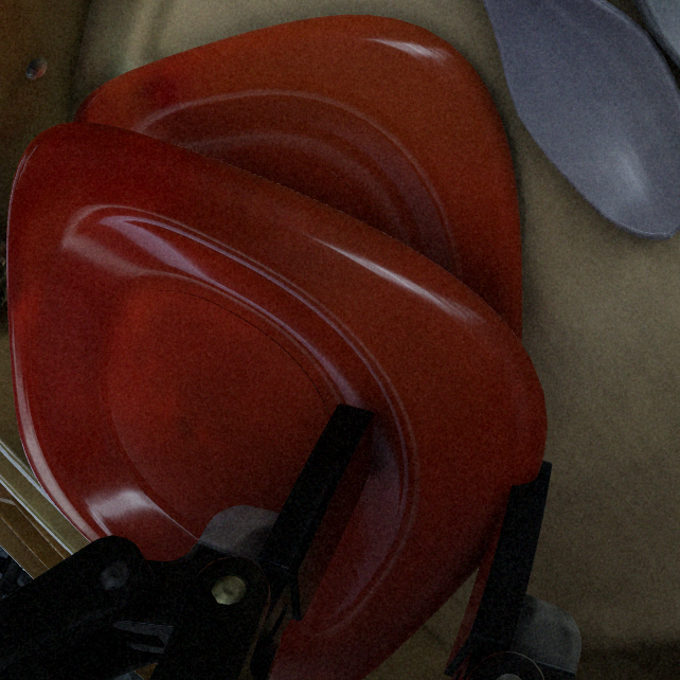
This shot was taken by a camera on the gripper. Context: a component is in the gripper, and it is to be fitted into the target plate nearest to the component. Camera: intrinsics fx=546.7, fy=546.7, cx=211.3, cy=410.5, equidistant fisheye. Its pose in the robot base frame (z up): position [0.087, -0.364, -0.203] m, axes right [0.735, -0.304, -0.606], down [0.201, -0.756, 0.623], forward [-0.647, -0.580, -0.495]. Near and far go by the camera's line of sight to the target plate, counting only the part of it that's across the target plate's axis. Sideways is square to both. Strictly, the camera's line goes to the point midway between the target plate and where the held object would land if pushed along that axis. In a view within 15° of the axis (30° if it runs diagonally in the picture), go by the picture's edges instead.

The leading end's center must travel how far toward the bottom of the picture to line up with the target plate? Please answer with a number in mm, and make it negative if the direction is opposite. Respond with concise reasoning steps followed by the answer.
Leading end at [208, 432], target plate at [267, 294]
Gap along the axis ≈ 47.4 mm
Pushed straight in, it lands at [297, 337]
Its miss has a component of 52.1 px toward the bottom of the picture
Scale that way ≈ 3.12 px/mm
Offset = 52.1 / 3.12 = 16.7 mm
Answer: -16.7

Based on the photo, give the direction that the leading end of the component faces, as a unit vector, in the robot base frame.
[-0.06, -0.24, -0.97]

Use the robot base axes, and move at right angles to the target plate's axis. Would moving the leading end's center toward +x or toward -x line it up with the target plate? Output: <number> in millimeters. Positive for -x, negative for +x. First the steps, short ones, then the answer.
Move toward the bottom of the picture ≈ -16.7 mm, along [0.64, -0.77, 0.00]
Move away from the viewer ≈ -4.4 mm, along [-0.77, -0.64, 0.00]
x: -16.7 × 0.64 + -4.4 × -0.77 = -7.3 mm
Answer: 7.3

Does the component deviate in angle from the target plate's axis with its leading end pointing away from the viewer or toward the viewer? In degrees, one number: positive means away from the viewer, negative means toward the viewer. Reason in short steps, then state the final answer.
If it were straight, the component would be seen about 62° from end-on
It's seen about 51° from end-on
Its back end leans 62 - 51 = 11° toward the viewer, so its leading end points away from the viewer
Answer: 11

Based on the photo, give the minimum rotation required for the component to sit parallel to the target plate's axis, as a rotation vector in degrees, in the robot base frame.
[14, -3, 0]

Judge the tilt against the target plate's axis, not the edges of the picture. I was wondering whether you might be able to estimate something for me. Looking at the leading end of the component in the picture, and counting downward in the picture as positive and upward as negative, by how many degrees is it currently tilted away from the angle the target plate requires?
+8°

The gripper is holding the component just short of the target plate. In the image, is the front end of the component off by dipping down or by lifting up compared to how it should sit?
down

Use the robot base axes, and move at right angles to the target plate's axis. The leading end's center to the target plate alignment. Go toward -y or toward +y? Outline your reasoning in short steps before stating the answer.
Move toward the bottom of the picture ≈ -16.7 mm, along [0.64, -0.77, 0.00]
Move away from the viewer ≈ -4.4 mm, along [-0.77, -0.64, 0.00]
y: -16.7 × -0.77 + -4.4 × -0.64 = 15.7 mm
Answer: +y

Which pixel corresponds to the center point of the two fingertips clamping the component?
[439, 461]

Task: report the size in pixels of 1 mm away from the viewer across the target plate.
2.1

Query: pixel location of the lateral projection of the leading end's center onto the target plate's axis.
[170, 383]
